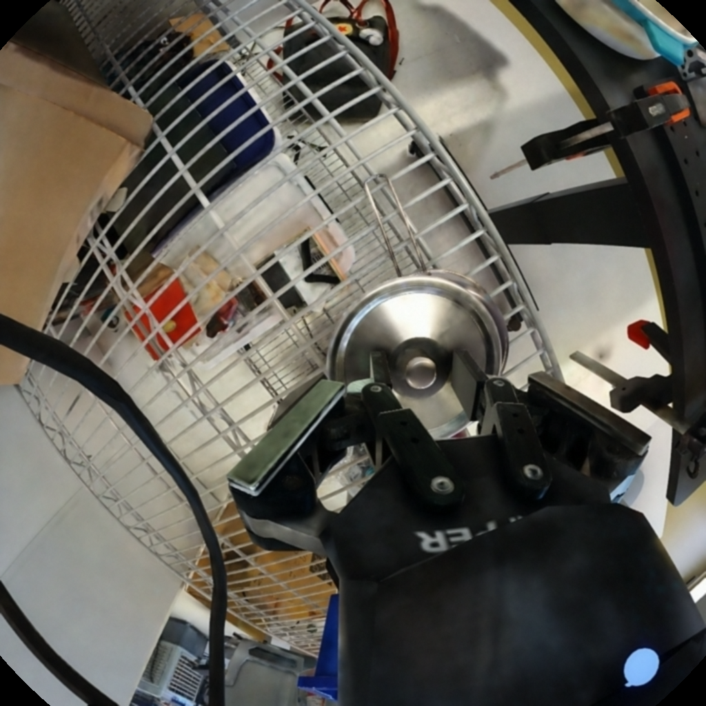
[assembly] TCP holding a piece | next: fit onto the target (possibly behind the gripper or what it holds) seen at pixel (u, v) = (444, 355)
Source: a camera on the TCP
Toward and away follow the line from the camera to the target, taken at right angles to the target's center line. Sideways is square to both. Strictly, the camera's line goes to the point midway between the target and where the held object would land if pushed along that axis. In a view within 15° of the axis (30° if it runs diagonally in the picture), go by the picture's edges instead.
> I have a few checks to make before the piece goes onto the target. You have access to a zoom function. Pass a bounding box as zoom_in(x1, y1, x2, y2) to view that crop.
zoom_in(200, 160, 580, 540)
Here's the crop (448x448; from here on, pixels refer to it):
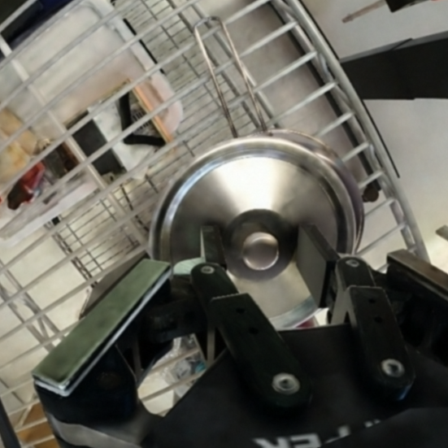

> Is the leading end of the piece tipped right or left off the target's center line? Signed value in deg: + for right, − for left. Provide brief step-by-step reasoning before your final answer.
Leading end at (256, 243)
10 mm back along its center line: (260, 250)
If it were straight, that would be at (259, 251)
The difference has a component of 1.2 px right
At about 2.25 px/mm, that's 1.2 / 2.25 = 0.5 mm
Its rear end leans asin(0.5 / 10) = 3° that way, so its leading end points left
Answer: -3

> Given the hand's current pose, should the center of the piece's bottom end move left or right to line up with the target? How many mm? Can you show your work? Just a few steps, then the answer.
Leading end at (256, 243), target at (288, 230)
Gap along the axis ≈ 13.0 mm
Pushed straight on, it lands at (252, 234)
Its miss has a component of 33.2 px left
Scale that way ≈ 1.99 px/mm
Offset = 33.2 / 1.99 = 16.7 mm
Answer: Right, 16.7 mm

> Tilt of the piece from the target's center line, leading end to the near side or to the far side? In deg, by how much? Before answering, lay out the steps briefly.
If it were straight, the piece would be seen about 23° from end-on
It's seen about 21° from end-on
Its rear end leans 23 - 21 = 2° to the near side, so its leading end points to the far side
Answer: Far side, 2°

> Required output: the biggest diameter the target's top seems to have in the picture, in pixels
164 px

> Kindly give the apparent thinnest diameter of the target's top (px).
151 px

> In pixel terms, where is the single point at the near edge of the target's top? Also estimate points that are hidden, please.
(248, 156)

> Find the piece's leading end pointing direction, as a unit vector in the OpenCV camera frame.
[0.01, -0.27, 0.96]
